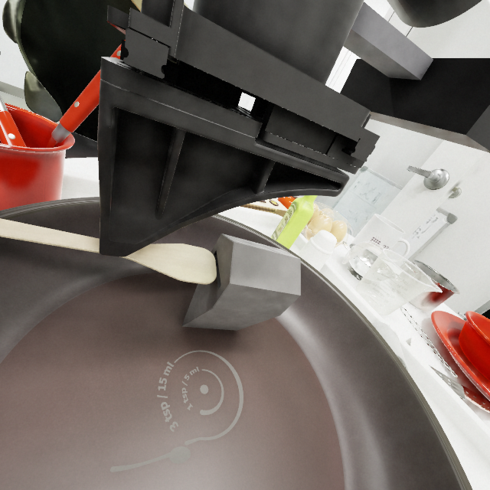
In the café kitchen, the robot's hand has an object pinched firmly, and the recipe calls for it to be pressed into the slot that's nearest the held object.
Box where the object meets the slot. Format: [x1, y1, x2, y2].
[20, 130, 250, 360]
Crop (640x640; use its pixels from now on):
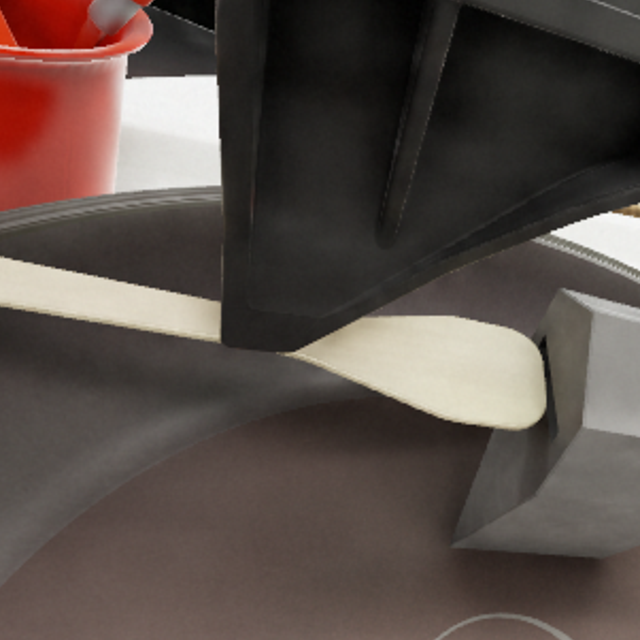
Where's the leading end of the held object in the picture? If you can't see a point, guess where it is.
(543, 382)
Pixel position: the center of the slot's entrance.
(547, 385)
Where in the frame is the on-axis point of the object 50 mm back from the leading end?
(314, 339)
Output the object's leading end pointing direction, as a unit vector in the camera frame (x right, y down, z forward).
[0.87, 0.21, 0.44]
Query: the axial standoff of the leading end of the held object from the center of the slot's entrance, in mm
0.9 mm
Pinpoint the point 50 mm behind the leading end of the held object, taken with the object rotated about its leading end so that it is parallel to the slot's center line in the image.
(314, 337)
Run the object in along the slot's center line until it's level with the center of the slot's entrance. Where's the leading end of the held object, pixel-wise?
(547, 383)
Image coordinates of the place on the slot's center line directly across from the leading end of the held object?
(544, 385)
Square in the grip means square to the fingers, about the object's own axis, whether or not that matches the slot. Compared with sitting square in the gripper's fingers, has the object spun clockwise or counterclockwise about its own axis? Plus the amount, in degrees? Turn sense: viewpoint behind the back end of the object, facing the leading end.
clockwise, 12.2°
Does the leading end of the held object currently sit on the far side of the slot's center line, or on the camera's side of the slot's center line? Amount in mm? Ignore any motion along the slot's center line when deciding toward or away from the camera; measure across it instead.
far side, 0.6 mm
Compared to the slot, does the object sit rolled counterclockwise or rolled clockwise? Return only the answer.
clockwise
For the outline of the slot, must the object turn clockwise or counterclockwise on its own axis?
counterclockwise
